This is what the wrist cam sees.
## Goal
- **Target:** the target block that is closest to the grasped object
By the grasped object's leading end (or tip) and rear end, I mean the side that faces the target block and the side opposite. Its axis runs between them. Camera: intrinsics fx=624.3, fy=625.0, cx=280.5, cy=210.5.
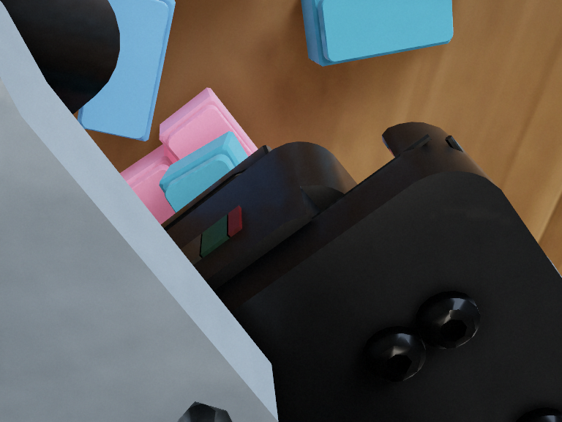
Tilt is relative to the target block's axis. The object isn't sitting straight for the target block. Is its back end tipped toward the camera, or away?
Toward
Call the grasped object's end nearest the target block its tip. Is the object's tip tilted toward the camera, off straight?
No.
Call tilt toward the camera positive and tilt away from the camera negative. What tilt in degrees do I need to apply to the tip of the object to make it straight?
+3.9°
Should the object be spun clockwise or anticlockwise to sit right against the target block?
anticlockwise
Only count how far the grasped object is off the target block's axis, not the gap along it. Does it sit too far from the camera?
Yes.
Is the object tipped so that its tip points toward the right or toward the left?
Its tip points toward the right.
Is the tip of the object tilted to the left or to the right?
The tip is tilted to the right.
